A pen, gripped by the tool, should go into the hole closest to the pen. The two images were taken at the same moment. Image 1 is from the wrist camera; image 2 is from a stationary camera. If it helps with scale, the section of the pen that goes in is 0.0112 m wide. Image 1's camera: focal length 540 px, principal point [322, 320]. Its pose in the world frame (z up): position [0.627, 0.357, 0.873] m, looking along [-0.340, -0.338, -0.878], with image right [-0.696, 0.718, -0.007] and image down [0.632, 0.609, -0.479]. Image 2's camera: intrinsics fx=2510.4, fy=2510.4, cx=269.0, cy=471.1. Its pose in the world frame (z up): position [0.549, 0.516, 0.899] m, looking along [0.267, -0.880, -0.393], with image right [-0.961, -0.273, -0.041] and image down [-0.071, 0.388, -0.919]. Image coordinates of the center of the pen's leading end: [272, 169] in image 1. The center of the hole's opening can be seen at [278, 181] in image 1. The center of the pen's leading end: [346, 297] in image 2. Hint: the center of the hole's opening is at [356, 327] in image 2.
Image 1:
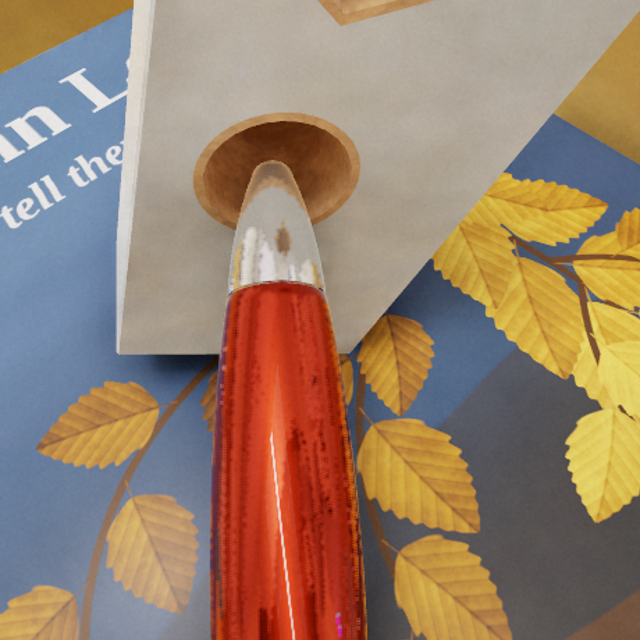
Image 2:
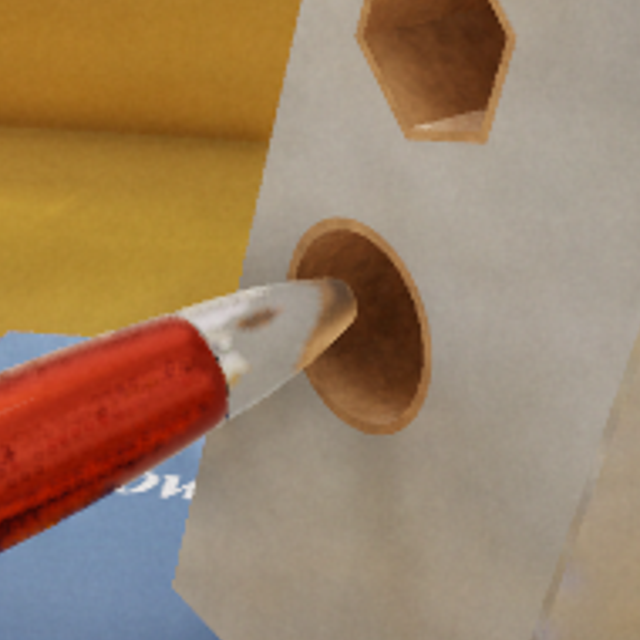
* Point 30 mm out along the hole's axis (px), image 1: [327, 436]
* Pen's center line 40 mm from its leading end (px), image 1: [287, 570]
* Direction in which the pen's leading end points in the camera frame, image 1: [-0.06, -0.95, 0.30]
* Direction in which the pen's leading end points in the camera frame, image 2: [0.83, -0.41, 0.38]
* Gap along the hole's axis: 1 mm
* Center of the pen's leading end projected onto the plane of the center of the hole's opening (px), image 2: [351, 296]
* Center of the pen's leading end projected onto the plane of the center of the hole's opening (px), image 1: [271, 165]
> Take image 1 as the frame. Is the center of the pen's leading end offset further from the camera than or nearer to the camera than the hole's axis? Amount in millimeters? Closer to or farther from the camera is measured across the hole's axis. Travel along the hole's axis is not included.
Nearer, 3 mm
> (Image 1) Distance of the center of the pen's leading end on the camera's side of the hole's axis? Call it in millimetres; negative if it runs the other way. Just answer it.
3
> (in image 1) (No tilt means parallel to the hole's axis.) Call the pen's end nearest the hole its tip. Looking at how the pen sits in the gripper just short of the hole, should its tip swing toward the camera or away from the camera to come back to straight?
Its tip should swing 11° away from the camera.
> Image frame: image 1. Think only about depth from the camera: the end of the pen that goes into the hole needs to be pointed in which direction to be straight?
Away from the camera
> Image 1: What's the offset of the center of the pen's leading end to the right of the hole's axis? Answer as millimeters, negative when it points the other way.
0
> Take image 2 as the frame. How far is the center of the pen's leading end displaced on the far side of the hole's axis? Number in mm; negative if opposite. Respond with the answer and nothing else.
-1
